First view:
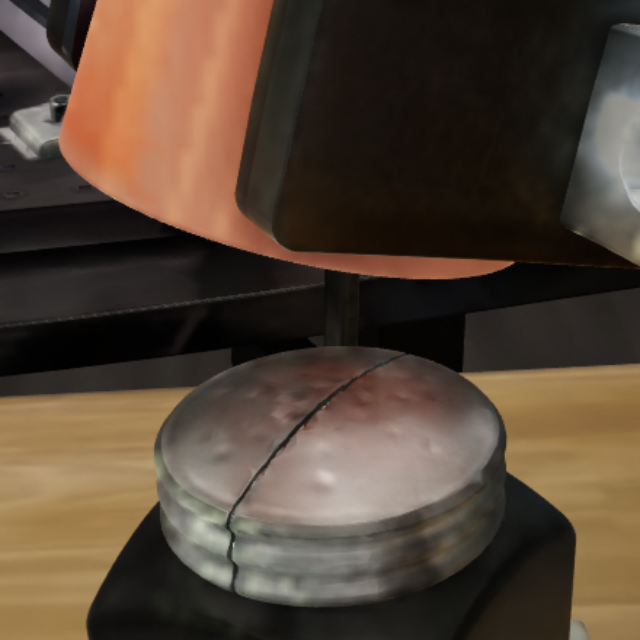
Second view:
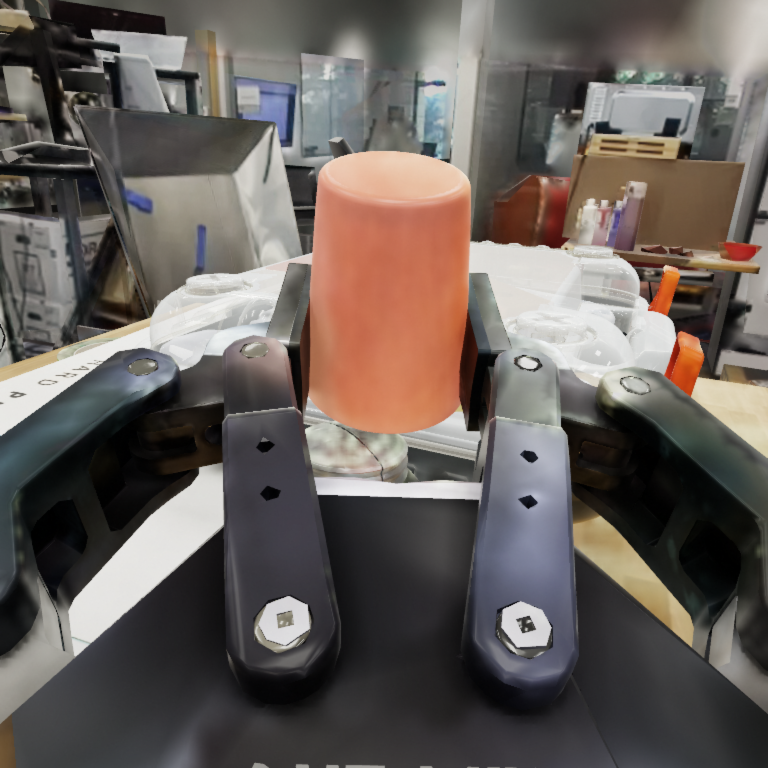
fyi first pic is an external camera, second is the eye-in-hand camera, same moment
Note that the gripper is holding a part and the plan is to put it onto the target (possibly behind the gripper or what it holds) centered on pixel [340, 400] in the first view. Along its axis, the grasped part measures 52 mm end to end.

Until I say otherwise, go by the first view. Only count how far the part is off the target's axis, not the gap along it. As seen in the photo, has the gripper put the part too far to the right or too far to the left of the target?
It has put it too far to the left.
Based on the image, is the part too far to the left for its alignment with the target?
Yes
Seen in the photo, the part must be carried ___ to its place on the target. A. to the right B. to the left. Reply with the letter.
A
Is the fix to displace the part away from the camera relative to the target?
No
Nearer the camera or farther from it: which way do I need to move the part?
Nearer the camera.
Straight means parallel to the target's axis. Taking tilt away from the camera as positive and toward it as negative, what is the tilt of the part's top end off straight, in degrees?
+7.2°
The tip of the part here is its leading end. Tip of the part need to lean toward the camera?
No
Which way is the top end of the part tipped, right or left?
It's tipped right.
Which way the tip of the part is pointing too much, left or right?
It points too much to the left.
